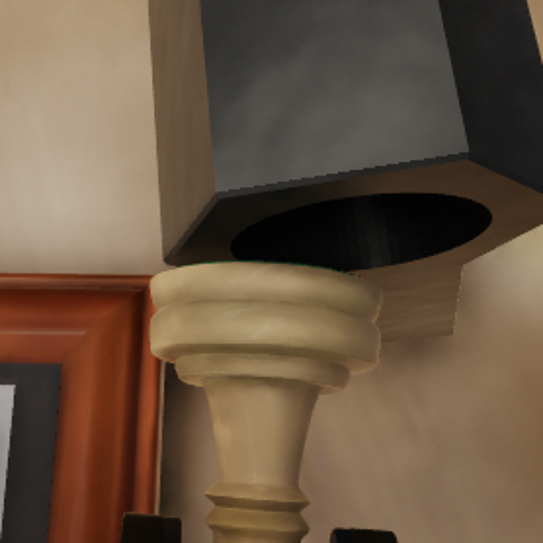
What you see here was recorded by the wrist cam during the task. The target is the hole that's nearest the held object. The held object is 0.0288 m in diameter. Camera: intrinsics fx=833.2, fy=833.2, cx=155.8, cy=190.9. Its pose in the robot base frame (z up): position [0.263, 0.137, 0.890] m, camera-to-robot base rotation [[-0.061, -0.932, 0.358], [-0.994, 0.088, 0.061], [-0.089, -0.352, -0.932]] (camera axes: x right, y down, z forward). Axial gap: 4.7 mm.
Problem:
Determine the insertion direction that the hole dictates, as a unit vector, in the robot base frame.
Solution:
[1.00, -0.01, 0.00]
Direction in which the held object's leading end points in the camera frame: [0.07, -0.94, 0.32]
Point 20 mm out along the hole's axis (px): [381, 403]

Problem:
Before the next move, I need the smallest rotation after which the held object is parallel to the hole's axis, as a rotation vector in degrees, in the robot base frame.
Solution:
[0, 2, 7]
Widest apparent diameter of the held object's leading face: 234 px
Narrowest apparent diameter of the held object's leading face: 51 px

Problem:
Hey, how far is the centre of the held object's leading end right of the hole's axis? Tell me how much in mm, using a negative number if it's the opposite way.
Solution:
-12.1

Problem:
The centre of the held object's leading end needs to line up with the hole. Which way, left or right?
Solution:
Right

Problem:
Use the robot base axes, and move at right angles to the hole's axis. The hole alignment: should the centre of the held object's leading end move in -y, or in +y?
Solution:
-y
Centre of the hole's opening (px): [357, 238]

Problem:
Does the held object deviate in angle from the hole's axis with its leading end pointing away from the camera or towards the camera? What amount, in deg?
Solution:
0.7 degrees towards

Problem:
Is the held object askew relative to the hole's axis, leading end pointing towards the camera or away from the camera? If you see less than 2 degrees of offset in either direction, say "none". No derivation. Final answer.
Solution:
none
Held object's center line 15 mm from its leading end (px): [260, 410]
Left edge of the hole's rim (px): [230, 252]
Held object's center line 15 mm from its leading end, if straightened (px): [277, 410]

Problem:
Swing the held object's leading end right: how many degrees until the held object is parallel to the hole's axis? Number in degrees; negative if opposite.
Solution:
-7.6
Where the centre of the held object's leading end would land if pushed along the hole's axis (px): [260, 251]
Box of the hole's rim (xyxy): [230, 192, 491, 273]
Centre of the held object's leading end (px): [264, 287]
